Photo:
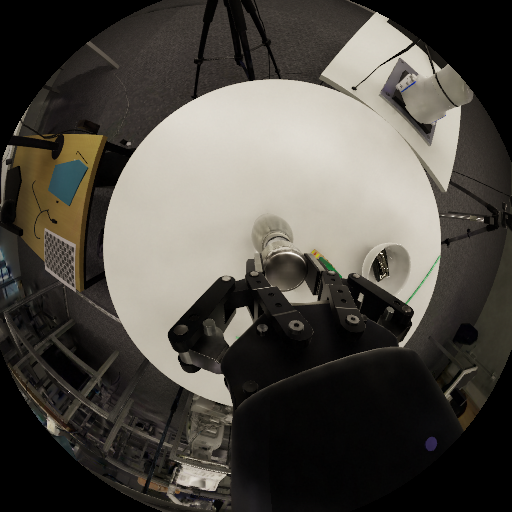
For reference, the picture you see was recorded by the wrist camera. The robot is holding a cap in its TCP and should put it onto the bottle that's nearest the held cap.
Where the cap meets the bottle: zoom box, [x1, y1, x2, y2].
[230, 210, 330, 310]
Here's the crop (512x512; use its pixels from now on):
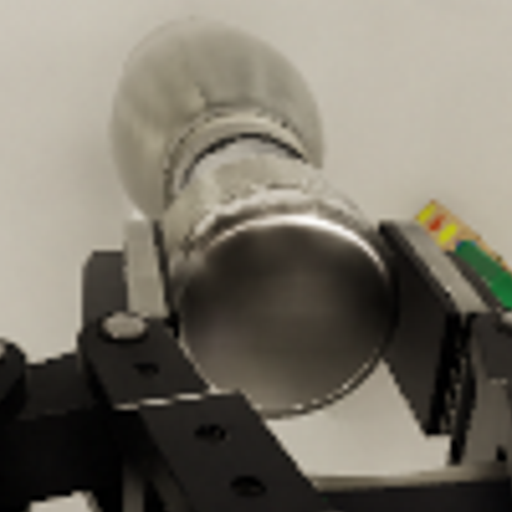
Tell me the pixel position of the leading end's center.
(258,257)
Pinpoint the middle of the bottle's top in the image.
(249,205)
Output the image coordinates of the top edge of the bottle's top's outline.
(250,132)
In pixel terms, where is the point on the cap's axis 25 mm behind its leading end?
(286,319)
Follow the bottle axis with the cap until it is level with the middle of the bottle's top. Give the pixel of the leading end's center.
(239,212)
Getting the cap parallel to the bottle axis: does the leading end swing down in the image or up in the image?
Down
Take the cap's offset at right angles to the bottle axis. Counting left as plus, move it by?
-2.2 mm
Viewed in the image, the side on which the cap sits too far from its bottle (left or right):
Left
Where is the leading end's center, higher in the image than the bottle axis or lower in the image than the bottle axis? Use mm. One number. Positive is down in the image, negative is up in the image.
1.4
